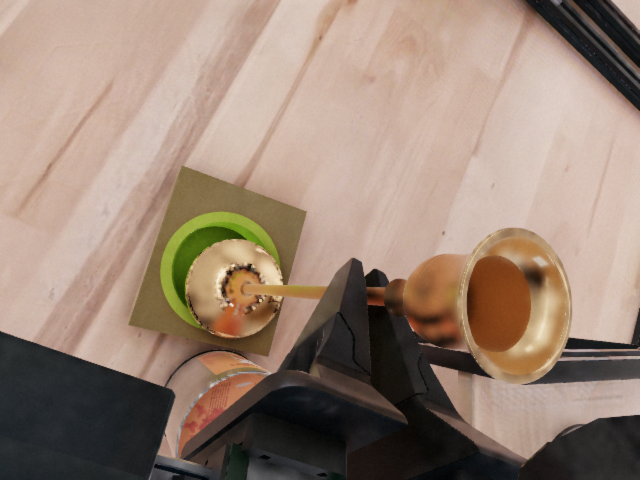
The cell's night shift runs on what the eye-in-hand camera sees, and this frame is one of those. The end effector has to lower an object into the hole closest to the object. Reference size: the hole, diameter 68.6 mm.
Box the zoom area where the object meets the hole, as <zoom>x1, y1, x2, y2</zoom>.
<zoom>70, 100, 450, 480</zoom>
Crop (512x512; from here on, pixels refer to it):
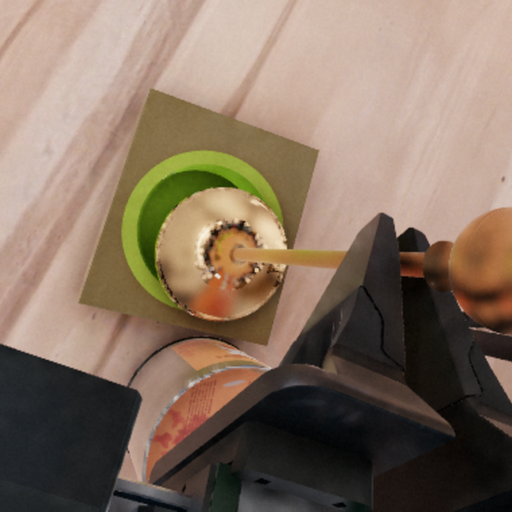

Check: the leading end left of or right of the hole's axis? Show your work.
Leading end at (222, 253), hole at (207, 230)
Gap along the axis ≈ 1.7 mm
Pushed straight in, it lands at (221, 253)
Its miss has a component of 15.3 px right
Scale that way ≈ 1.93 px/mm
Offset = 15.3 / 1.93 = 7.9 mm
Final answer: Right

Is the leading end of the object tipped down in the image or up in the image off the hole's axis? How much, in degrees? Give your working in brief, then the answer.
Leading end at (222, 253)
50 mm back along its center line: (251, 254)
If it were straight, that would be at (250, 253)
The difference has a component of 1.1 px down in the image
At about 2.29 px/mm, that's 1.1 / 2.29 = 0.5 mm
Its rear end leans asin(0.5 / 50) = 1° that way, so its leading end points up in the image
Final answer: Up, 1°

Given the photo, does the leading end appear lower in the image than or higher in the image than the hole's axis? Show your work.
Leading end at (222, 253), hole at (207, 230)
Gap along the axis ≈ 1.7 mm
Pushed straight in, it lands at (221, 253)
Its miss has a component of 22.7 px down in the image
Scale that way ≈ 1.95 px/mm
Offset = 22.7 / 1.95 = 11.6 mm
Final answer: Lower

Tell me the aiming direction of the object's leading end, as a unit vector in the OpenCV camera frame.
[-0.42, 0.08, 0.90]

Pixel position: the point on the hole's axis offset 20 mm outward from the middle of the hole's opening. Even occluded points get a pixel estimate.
(216, 229)

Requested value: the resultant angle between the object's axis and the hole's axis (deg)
1°
